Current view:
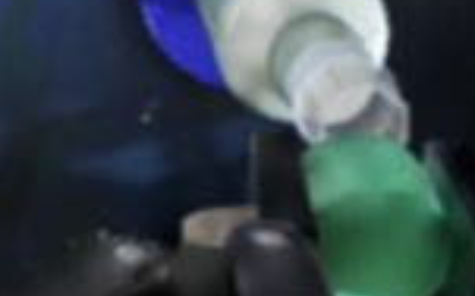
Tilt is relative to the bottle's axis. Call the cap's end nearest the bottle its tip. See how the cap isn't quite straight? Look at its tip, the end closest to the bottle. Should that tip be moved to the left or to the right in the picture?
Left
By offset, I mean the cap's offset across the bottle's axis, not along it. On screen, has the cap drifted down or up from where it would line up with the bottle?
Up
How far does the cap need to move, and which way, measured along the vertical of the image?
1.9 mm toward the bottom
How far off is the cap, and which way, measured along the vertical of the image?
1.9 mm toward the top
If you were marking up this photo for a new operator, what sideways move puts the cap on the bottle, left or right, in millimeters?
Right, 11.3 mm
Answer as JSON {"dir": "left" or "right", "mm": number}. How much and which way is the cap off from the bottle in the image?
{"dir": "left", "mm": 11.3}
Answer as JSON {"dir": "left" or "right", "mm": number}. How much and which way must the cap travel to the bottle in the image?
{"dir": "right", "mm": 11.3}
